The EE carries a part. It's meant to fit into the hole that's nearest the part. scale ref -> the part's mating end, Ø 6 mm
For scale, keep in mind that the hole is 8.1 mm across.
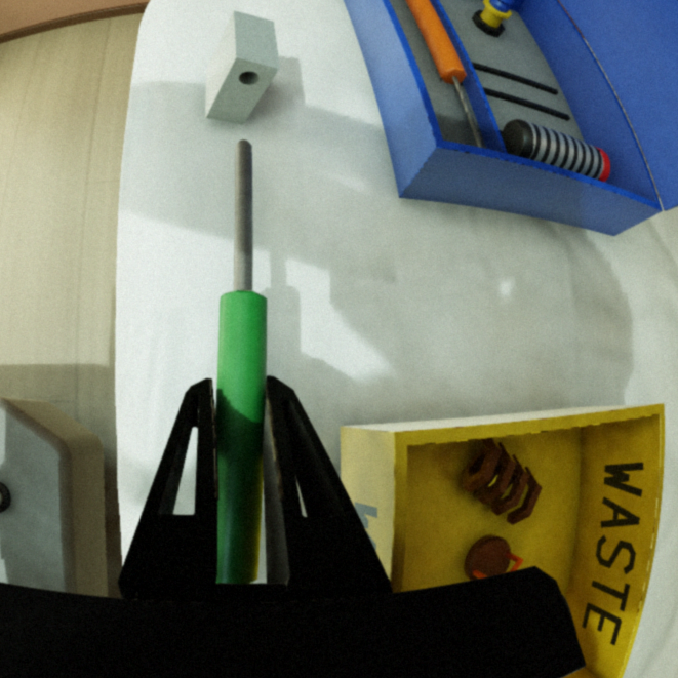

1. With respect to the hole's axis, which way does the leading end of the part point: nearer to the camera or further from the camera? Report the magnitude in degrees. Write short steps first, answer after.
If it were straight, the part would be seen about 54° from end-on
It's seen about 50° from end-on
Its tail end leans 54 - 50 = 4° nearer to the camera, so its leading end points further from the camera
Answer: further, 4 deg

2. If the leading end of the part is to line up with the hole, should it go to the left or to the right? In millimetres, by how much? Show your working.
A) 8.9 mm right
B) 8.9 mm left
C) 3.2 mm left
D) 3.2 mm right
Leading end at (243, 142), hole at (249, 78)
Gap along the axis ≈ 34.3 mm
Pushed straight in, it lands at (240, 78)
Its miss has a component of 8.2 px to the left
Scale that way ≈ 2.53 px/mm
Offset = 8.2 / 2.53 = 3.2 mm
Answer: D
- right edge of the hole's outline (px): (259, 78)
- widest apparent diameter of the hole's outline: 20 px
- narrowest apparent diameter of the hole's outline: 13 px
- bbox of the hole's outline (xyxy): [238, 71, 259, 84]
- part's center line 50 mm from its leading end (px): (243, 266)
